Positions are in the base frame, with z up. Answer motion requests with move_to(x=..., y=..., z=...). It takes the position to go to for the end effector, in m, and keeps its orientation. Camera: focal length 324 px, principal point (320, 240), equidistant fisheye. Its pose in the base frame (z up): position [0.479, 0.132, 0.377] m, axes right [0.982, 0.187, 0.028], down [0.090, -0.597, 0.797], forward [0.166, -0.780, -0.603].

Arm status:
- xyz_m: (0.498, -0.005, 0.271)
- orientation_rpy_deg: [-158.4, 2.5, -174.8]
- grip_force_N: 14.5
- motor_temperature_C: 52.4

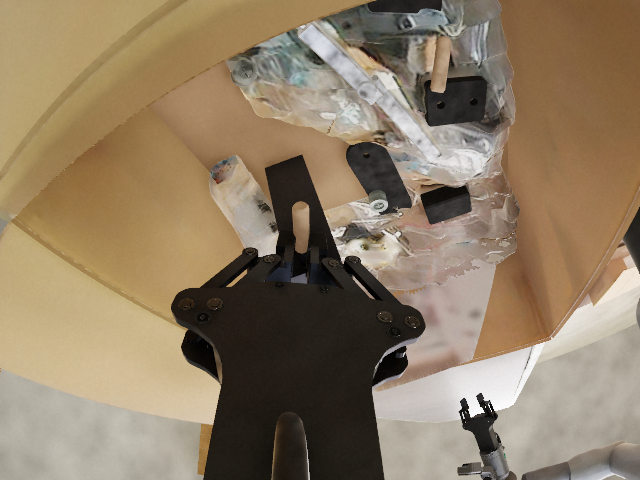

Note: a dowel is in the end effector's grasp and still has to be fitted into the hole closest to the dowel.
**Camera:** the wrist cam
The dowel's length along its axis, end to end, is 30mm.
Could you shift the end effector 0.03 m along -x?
move_to(x=0.468, y=-0.005, z=0.271)
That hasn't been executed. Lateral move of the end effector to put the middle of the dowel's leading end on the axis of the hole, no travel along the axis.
move_to(x=0.498, y=-0.005, z=0.271)
